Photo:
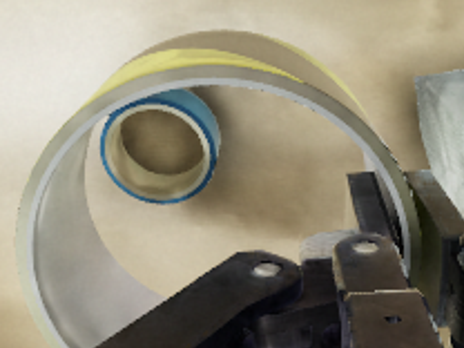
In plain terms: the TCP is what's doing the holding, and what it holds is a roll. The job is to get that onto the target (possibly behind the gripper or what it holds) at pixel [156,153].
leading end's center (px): (224, 186)
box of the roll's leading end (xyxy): [70, 29, 379, 322]
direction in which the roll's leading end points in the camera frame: [0.00, -0.21, 0.98]
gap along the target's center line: 9.9 mm
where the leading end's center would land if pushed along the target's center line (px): (228, 169)
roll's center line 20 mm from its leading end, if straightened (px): (215, 225)
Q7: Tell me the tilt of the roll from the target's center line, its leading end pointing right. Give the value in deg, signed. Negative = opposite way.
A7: -1
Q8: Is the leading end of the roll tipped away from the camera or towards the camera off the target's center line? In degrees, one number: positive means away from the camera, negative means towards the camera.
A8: +11
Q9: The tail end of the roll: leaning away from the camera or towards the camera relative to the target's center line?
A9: towards
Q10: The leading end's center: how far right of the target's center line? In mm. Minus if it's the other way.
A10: +21.0
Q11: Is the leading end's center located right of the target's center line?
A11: yes
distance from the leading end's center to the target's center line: 21.1 mm
